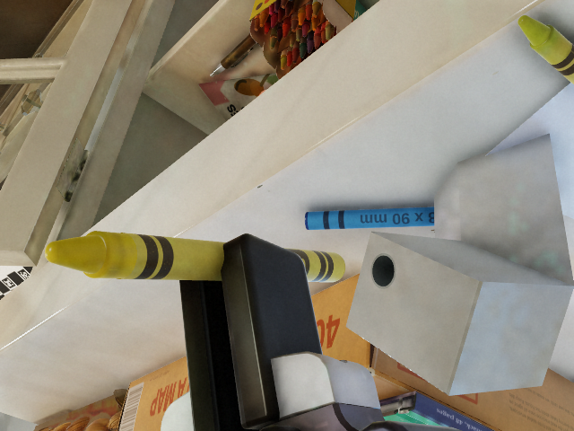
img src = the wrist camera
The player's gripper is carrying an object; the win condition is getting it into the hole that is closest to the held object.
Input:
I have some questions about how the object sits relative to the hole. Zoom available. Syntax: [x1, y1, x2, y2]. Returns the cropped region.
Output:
[260, 170, 430, 340]
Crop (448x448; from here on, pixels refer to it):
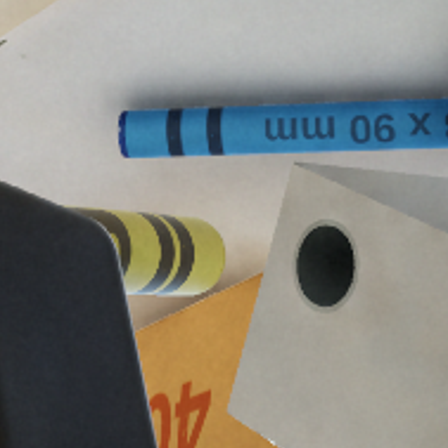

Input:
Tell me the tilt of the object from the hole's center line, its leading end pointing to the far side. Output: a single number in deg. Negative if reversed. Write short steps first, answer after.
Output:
If it were straight, the object would be seen about 50° from end-on
It's seen about 29° from end-on
Its tail end leans 50 - 29 = 21° to the near side, so its leading end points to the far side
Answer: 21

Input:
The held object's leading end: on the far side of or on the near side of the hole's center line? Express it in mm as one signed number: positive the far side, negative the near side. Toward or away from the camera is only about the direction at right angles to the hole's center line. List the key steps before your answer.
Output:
Leading end at x=193, y=256, hole at x=325, y=265
Gap along the axis ≈ 22.5 mm
Pushed straight in, it lands at x=349, y=265
Its miss has a component of 23.9 px to the near side
Scale that way ≈ 6.36 px/mm
Offset = 23.9 / 6.36 = 3.8 mm
Answer: -3.8
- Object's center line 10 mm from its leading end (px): x=144, y=253
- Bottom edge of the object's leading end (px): x=191, y=295
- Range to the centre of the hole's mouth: 19.5 cm
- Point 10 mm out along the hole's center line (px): x=258, y=262
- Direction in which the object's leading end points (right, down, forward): [0.55, 0.09, 0.83]
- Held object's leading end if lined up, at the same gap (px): x=170, y=257
